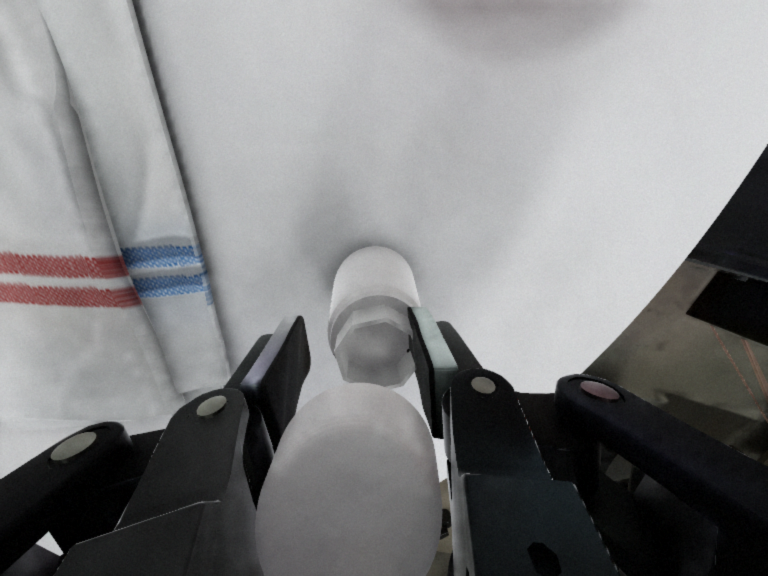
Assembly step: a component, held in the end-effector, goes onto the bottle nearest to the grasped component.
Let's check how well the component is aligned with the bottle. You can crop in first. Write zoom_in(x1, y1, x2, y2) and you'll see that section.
zoom_in(80, 126, 530, 576)
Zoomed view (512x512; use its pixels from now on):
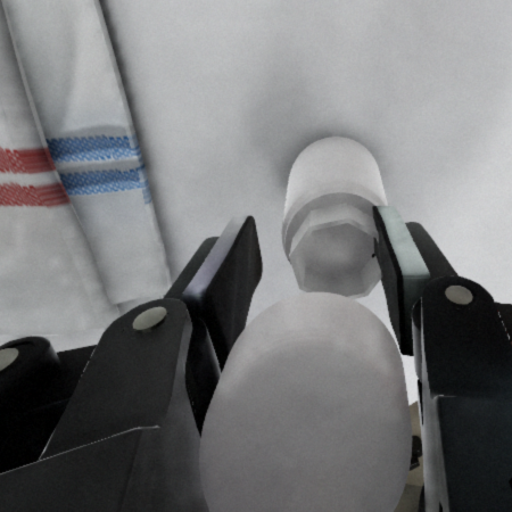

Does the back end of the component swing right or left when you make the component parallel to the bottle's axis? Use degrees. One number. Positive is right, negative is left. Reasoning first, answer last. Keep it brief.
Leading end at (313, 390)
10 mm back along its center line: (309, 431)
If it were straight, that would be at (311, 456)
The difference has a component of 0.9 px left
At about 6.94 px/mm, that's 0.9 / 6.94 = 0.1 mm
Its back end leans asin(0.1 / 10) = 1° that way, so its leading end points right
Answer: 1

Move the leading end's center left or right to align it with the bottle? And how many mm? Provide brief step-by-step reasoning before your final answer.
Leading end at (313, 390), bottle at (339, 263)
Gap along the axis ≈ 34.3 mm
Pushed straight on, it lands at (317, 272)
Its miss has a component of 22.2 px left
Scale that way ≈ 3.58 px/mm
Offset = 22.2 / 3.58 = 6.2 mm
Answer: Right, 6.2 mm

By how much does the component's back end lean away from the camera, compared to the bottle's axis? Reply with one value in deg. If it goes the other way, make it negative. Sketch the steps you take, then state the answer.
If it were straight, the component would be seen about 53° from end-on
It's seen about 29° from end-on
Its back end leans 53 - 29 = 24° towards the camera, so its leading end points away from the camera
Answer: -24

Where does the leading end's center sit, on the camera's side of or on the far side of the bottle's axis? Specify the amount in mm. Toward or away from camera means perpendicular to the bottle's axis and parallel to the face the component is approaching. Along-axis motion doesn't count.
Far side, 2.9 mm
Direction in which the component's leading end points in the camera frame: [-0.05, 0.08, 1.00]
